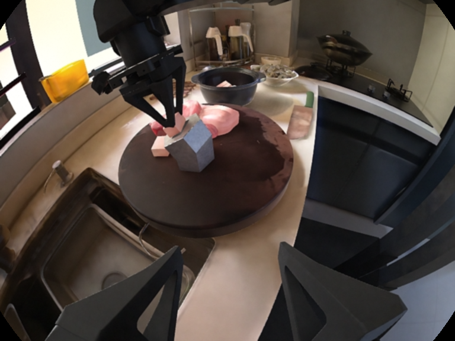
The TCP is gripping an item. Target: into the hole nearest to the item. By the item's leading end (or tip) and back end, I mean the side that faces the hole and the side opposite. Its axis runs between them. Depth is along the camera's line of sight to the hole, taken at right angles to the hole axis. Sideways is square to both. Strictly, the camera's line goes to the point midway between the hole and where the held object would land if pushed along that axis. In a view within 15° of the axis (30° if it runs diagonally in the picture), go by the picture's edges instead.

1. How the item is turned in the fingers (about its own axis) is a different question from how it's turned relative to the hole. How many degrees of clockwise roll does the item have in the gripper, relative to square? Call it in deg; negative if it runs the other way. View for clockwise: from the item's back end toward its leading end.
-6.5
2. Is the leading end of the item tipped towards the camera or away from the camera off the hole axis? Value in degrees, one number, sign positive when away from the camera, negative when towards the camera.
-0.2
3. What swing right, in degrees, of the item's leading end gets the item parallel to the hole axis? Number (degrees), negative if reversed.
0.6
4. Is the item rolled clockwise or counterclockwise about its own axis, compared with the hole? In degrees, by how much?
counterclockwise, 8.8°
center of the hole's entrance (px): (180,128)
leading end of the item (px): (178,128)
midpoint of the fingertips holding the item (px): (174,121)
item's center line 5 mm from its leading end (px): (176,126)
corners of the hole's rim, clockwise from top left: (179,124), (189,118), (181,134), (170,139)
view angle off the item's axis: 73.3°
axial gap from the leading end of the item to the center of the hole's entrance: 0.21 cm
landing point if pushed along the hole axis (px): (179,129)
